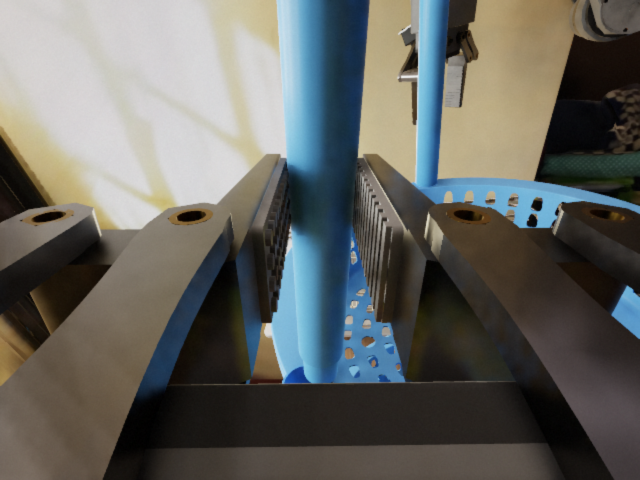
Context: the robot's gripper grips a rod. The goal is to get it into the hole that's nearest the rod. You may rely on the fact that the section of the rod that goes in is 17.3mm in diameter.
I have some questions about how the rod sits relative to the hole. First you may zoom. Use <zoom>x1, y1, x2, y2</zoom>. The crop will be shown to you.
<zoom>260, 290, 400, 430</zoom>
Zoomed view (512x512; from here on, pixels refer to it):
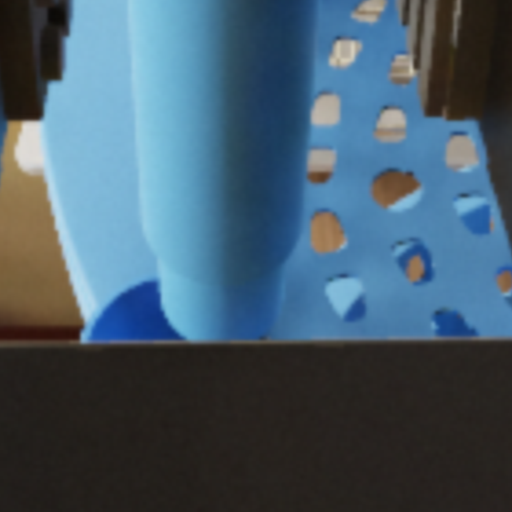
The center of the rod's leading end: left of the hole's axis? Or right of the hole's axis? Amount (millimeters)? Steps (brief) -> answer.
Leading end at [222, 293], hole at [158, 342]
Gap along the axis ≈ 3.3 mm
Pushed straight in, it lands at [225, 307]
Its miss has a component of 74.2 px right
Scale that way ≈ 7.22 px/mm
Offset = 74.2 / 7.22 = 10.3 mm
Final answer: right, 10.3 mm
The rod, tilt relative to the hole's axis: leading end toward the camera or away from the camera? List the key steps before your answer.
Leading end at [222, 293]
50 mm back along its center line: [224, 44]
If it were straight, that would be at [162, 35]
The difference has a component of 21.7 px toward the camera
At about 6.1 px/mm, that's 21.7 / 6.1 = 3.6 mm
Its top leans asin(3.6 / 50) = 4° that way, so its leading end points away from the camera
Final answer: away
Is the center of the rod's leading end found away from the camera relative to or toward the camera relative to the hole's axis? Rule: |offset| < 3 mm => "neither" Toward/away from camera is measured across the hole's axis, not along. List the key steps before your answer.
Leading end at [222, 293], hole at [158, 342]
Gap along the axis ≈ 3.3 mm
Pushed straight in, it lands at [225, 307]
Its miss has a component of 12.1 px away from the camera
Scale that way ≈ 6.39 px/mm
Offset = 12.1 / 6.39 = 1.9 mm
Final answer: neither
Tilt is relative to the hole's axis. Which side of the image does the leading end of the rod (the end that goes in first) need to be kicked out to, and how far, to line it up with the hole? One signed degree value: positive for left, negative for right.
-7°
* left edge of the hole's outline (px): [89, 364]
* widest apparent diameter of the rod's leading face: 123 px
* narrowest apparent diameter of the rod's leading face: 112 px
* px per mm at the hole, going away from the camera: 6.5
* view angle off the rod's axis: 32°
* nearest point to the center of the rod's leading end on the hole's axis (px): [153, 328]
